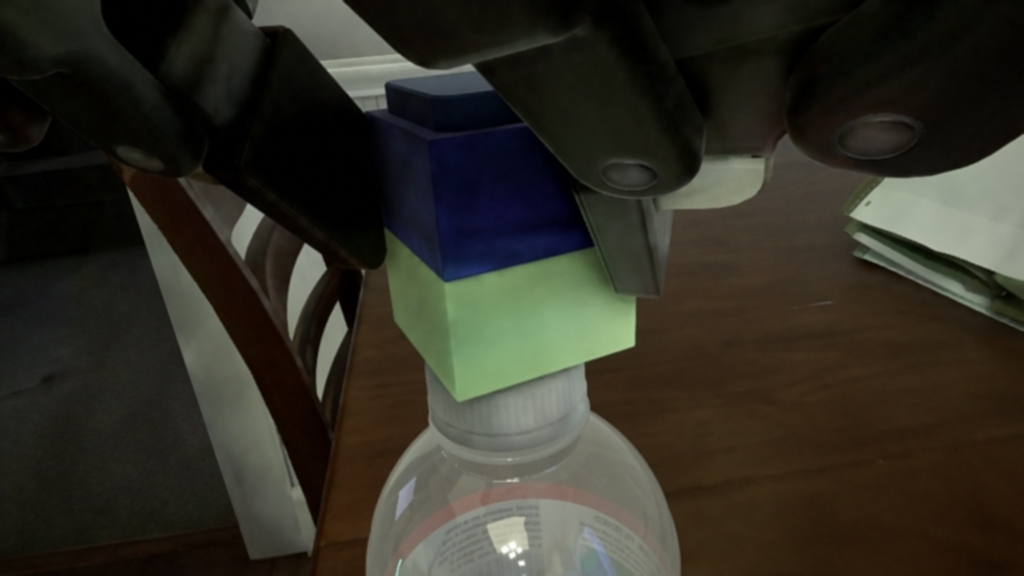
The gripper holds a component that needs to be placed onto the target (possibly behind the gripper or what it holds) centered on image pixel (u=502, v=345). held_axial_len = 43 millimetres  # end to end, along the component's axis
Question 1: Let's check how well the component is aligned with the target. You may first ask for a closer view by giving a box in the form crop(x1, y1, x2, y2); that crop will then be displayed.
crop(320, 40, 750, 470)
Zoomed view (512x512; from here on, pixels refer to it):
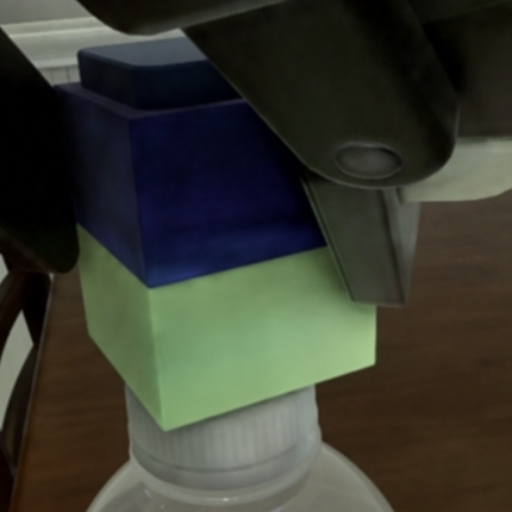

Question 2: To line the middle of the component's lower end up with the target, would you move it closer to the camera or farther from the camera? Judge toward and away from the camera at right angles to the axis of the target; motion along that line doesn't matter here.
Closer

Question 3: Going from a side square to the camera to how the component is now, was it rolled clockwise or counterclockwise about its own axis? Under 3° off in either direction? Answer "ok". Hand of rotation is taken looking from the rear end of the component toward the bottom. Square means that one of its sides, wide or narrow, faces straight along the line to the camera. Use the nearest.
Counterclockwise

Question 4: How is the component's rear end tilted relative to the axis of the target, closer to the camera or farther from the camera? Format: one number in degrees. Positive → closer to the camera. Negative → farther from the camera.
-1
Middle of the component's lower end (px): [223, 349]
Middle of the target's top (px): [217, 364]
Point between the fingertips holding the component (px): [223, 226]
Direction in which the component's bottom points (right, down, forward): [0.06, 0.91, 0.40]
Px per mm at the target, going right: 6.9
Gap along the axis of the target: 1.2 mm
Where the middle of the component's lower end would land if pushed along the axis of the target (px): [224, 356]
